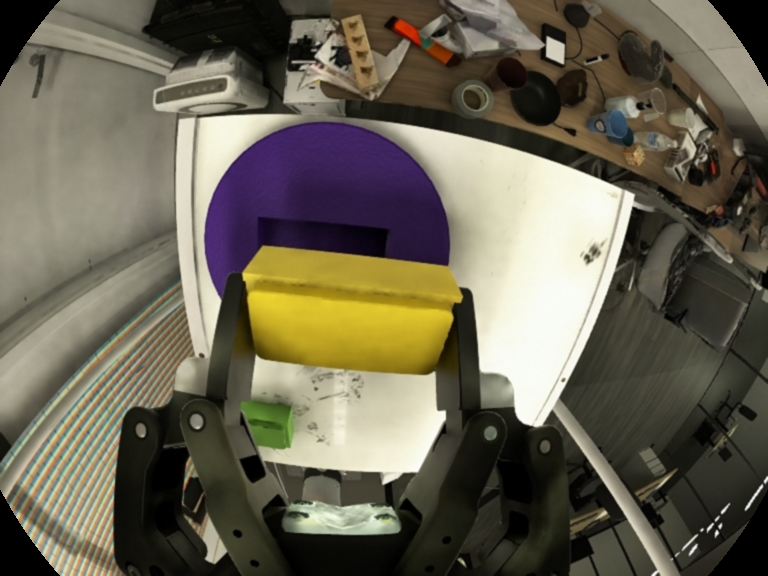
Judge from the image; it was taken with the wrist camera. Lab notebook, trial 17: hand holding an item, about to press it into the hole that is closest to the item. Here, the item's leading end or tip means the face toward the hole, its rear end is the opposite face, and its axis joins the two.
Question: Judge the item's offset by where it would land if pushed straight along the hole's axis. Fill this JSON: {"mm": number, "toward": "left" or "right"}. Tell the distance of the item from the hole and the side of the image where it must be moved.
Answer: {"mm": 17.1, "toward": "left"}
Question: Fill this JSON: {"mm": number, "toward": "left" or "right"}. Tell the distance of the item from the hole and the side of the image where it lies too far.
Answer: {"mm": 17.1, "toward": "right"}
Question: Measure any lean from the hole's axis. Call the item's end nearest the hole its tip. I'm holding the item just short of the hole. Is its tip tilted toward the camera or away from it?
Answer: Toward the camera.
